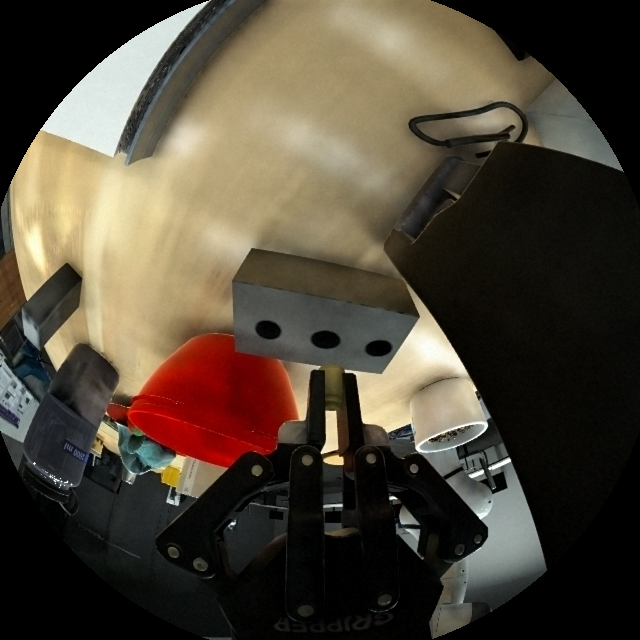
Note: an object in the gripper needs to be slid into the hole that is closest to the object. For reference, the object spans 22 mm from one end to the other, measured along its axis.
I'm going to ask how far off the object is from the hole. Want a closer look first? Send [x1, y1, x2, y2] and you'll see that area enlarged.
[250, 320, 390, 460]
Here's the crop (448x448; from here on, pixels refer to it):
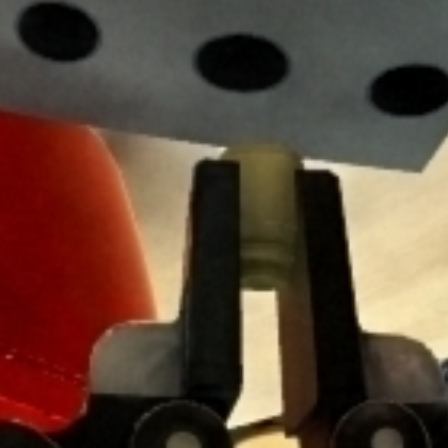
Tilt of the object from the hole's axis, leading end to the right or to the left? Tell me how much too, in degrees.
1° right
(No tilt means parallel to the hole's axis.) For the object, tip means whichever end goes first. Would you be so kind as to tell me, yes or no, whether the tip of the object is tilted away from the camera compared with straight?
No
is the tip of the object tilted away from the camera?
no
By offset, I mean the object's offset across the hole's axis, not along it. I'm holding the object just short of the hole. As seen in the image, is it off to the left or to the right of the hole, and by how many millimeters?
To the right, 3.0 mm
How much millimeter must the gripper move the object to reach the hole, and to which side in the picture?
3.0 mm to the left
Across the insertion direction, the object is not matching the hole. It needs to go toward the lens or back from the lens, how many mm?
Toward the lens, 8.6 mm.
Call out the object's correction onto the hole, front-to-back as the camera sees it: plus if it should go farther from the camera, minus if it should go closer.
-8.6 mm
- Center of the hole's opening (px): [241, 64]
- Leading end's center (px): [260, 156]
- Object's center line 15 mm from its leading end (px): [259, 242]
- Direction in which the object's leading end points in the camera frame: [0.03, -0.77, 0.64]
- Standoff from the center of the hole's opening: 12.5 mm
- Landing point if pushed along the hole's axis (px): [259, 98]
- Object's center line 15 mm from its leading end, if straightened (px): [261, 236]
